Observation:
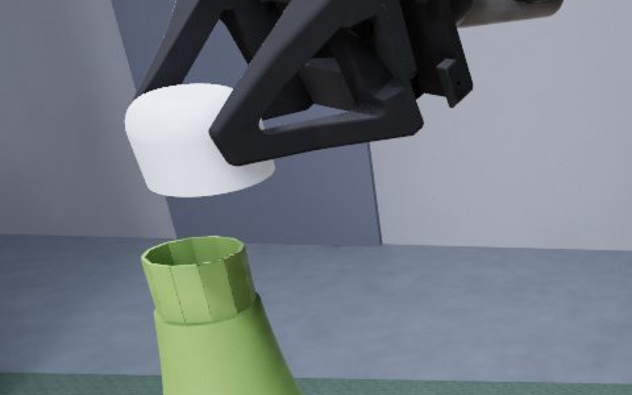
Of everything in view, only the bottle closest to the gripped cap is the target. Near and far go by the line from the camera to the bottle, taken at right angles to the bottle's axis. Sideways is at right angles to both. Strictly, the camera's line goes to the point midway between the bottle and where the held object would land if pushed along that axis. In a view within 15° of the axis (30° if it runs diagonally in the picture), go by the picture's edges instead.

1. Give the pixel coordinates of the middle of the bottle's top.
[194, 250]
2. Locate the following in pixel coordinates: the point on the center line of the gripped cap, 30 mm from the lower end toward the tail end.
[185, 93]
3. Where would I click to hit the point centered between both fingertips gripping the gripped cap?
[178, 139]
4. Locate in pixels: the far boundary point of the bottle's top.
[191, 237]
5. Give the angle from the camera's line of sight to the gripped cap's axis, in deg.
72 degrees
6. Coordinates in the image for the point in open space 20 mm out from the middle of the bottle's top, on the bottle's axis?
[181, 203]
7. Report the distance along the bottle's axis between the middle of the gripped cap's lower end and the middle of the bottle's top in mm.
34.8 mm
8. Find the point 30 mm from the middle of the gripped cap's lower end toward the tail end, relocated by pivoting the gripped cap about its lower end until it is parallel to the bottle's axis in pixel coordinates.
[193, 91]
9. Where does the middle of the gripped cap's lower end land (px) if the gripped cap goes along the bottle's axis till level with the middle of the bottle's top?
[233, 261]
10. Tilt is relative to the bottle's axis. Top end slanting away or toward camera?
toward
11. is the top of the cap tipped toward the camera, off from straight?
yes
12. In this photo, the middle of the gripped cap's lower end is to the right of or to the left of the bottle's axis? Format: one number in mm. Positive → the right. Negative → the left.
+12.9
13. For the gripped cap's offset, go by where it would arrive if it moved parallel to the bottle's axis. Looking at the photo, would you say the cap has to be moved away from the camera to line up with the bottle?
Yes
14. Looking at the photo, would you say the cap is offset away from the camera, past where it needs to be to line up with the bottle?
No
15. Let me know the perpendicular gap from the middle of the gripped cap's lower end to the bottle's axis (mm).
23.9 mm
